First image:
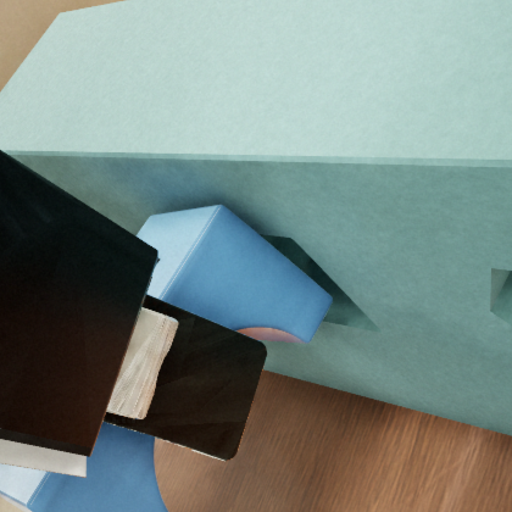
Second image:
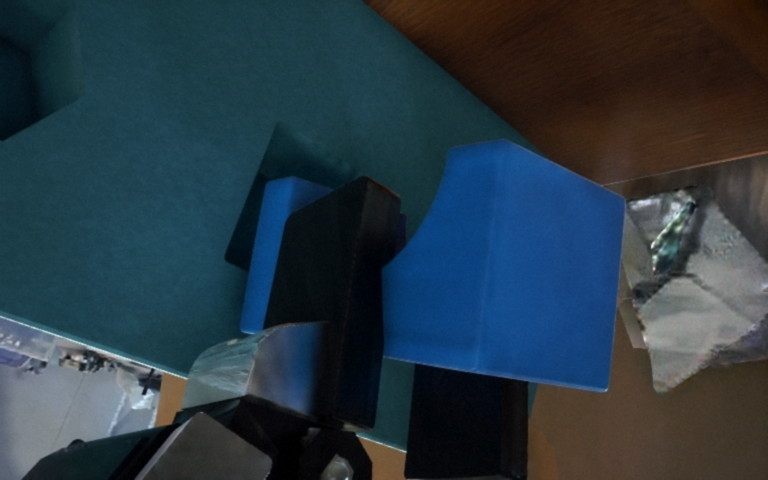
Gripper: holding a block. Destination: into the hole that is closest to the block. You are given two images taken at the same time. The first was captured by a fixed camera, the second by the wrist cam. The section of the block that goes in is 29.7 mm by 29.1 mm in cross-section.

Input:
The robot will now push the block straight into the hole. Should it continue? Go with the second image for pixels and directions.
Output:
Not yet. Roll the block 11.4° clockwise, as seen from its rear end. Move the block 10 mm toward the top of the picture and 1 mm to the far side. Then guide it straight in.
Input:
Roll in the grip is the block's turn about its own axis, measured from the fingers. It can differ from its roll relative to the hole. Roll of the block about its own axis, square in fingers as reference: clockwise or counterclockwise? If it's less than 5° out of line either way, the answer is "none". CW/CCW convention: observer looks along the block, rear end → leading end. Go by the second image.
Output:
counterclockwise
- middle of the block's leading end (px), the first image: [240, 254]
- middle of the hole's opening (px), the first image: [284, 278]
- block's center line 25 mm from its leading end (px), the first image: [172, 364]
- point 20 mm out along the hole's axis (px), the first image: [233, 365]
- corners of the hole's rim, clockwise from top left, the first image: [189, 226], [292, 237], [383, 333], [278, 312]
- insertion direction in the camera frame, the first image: [0.50, -0.80, 0.32]
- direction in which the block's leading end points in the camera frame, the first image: [0.50, -0.80, 0.32]
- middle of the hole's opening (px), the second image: [311, 220]
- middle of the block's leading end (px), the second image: [313, 269]
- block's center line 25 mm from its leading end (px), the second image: [392, 269]
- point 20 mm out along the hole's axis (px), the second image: [371, 214]
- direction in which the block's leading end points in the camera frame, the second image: [-0.63, 0.03, 0.77]
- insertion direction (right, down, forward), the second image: [-0.64, 0.03, 0.77]
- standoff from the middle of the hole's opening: 1 mm
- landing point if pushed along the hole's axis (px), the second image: [309, 269]
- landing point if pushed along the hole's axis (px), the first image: [243, 248]
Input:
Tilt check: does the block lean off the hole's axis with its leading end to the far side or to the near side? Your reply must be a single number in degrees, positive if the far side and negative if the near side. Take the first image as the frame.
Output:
0.3
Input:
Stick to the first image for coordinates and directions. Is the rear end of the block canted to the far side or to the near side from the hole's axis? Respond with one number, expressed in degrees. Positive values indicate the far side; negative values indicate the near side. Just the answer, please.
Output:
-0.3
